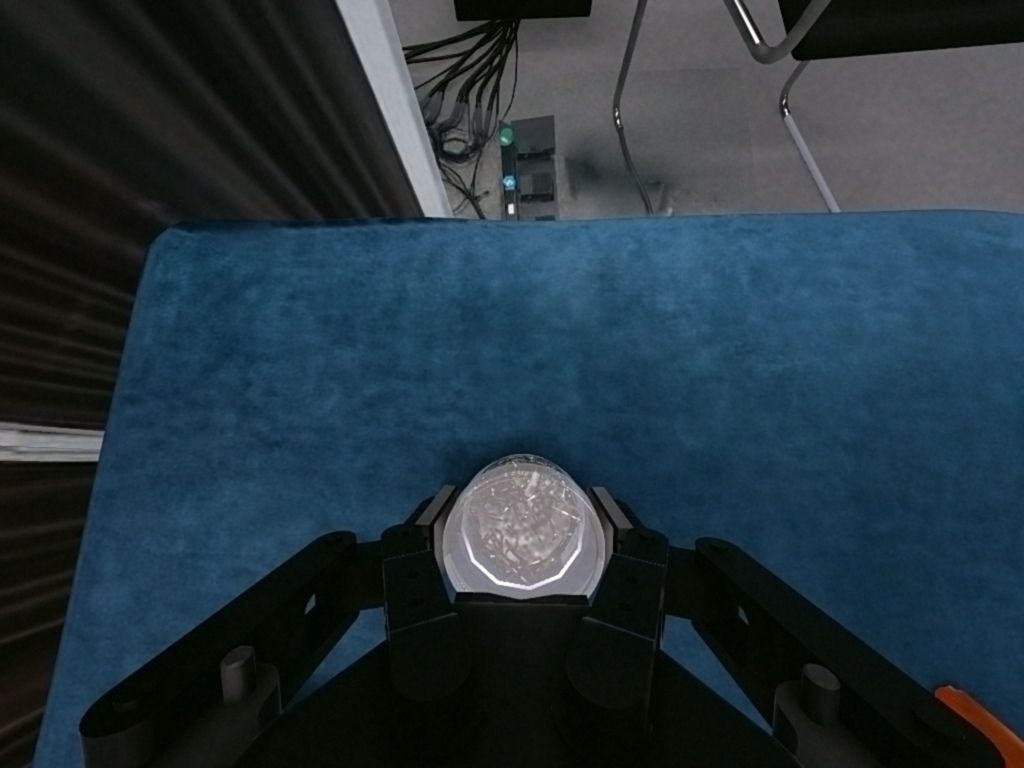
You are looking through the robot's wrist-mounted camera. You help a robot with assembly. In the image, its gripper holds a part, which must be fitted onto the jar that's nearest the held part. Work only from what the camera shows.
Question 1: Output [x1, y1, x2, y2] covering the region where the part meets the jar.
[390, 350, 700, 660]
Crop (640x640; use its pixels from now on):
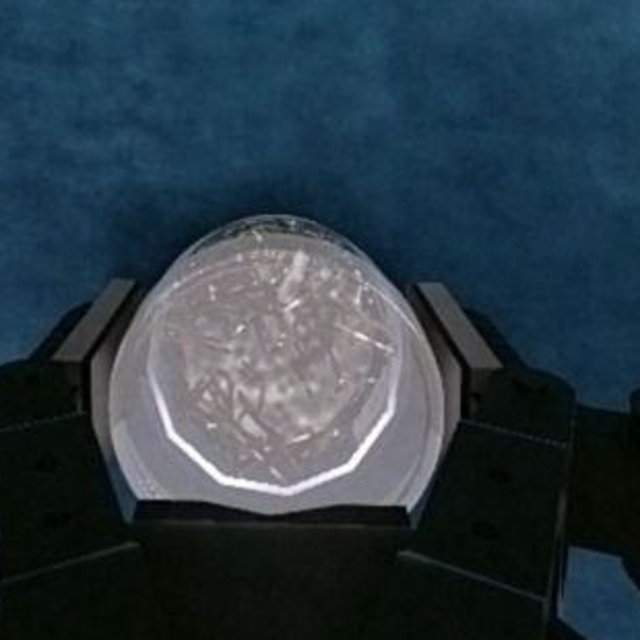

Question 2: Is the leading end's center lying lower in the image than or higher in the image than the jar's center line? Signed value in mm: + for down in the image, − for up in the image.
+3

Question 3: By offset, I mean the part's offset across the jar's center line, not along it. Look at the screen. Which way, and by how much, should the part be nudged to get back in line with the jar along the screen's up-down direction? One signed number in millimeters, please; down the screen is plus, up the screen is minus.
-3 mm
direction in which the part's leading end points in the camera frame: [0.05, -0.08, 1.00]
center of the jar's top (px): (273, 356)
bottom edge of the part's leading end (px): (276, 536)

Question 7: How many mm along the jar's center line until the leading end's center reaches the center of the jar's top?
Hard to tell when looking along the axis: probably 4 to 21 mm. A look from the side would settle it.
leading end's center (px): (275, 387)

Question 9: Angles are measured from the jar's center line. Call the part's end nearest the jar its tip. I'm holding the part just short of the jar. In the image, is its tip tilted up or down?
Up

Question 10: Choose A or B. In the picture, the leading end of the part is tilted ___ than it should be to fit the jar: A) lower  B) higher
B
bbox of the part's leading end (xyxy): [119, 234, 433, 535]
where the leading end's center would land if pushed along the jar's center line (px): (275, 372)
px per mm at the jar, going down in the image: 5.3
